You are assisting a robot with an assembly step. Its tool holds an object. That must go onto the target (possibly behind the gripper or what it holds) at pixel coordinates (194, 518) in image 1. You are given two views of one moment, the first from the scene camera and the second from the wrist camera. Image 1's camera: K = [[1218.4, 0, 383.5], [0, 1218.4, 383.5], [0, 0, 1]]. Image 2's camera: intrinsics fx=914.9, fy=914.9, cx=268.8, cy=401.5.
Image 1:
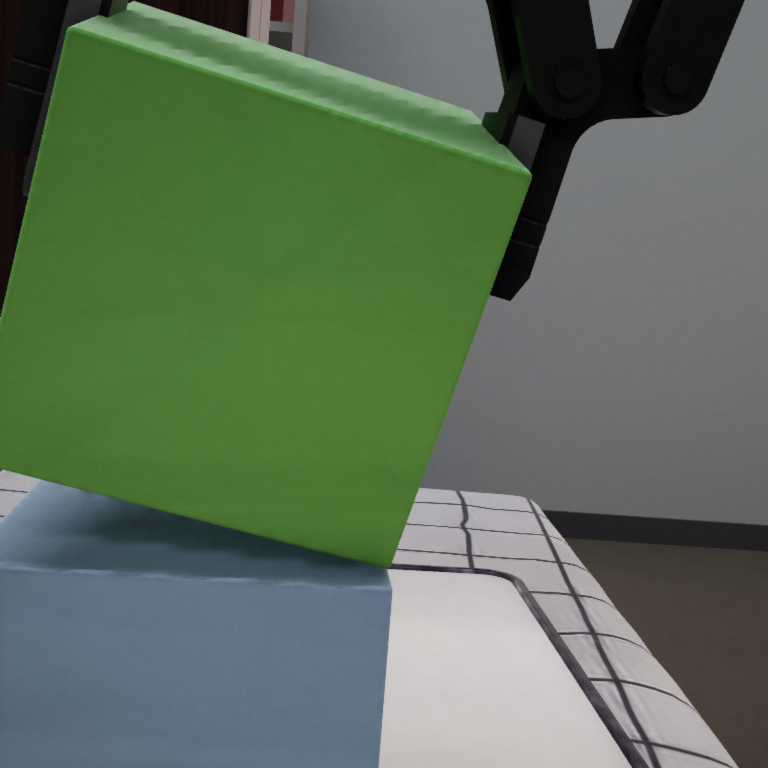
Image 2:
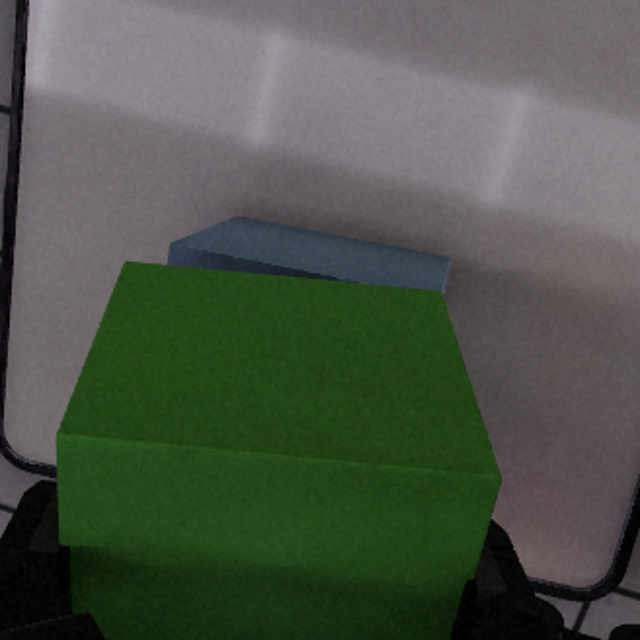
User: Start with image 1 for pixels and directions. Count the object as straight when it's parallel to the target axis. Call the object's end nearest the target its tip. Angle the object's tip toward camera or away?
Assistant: toward
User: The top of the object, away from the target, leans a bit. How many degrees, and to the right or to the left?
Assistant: 11.7° to the right
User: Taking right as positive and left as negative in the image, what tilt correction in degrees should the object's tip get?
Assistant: 11.7°
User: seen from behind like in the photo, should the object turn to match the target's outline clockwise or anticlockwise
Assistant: clockwise
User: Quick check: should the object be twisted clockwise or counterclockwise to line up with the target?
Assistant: clockwise
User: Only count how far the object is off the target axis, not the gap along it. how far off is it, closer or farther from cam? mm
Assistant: farther, 3.6 mm
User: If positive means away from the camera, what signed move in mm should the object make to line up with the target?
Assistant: -3.6 mm
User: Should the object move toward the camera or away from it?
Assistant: toward
